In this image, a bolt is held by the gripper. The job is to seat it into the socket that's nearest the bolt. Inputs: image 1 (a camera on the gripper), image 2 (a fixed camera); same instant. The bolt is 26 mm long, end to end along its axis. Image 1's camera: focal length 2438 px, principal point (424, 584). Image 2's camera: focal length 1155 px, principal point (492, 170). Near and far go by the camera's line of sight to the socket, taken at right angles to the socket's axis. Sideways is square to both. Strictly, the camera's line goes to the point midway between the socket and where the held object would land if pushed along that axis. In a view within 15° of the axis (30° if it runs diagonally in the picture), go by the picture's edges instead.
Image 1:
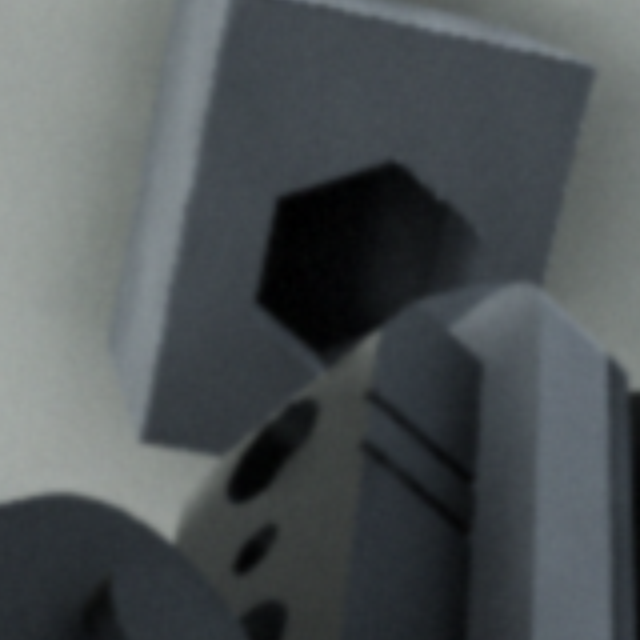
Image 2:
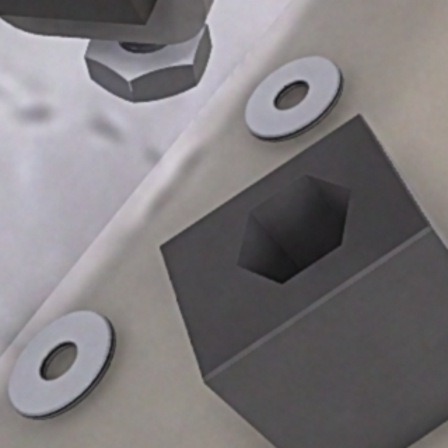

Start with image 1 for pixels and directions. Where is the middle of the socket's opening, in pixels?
(371, 279)
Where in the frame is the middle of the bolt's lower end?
(488, 369)
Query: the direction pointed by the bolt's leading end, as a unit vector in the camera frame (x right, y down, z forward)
[0.04, -0.62, 0.78]
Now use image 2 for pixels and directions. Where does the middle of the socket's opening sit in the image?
(294, 227)
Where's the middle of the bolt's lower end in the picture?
(153, 66)
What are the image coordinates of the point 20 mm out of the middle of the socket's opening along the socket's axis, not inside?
(205, 123)
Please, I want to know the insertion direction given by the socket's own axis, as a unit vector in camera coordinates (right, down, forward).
[0.38, 0.62, 0.68]
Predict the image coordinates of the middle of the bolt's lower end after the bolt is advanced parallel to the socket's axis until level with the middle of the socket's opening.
(285, 221)
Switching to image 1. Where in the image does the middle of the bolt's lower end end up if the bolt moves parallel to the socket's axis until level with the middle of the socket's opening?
(399, 275)
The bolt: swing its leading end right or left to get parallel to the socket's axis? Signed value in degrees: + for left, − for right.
13
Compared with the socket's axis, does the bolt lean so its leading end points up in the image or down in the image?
Up
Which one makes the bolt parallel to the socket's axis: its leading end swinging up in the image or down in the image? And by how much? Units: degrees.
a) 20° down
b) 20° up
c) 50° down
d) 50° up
a
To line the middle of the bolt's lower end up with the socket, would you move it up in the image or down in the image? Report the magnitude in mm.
Down, 0.2 mm
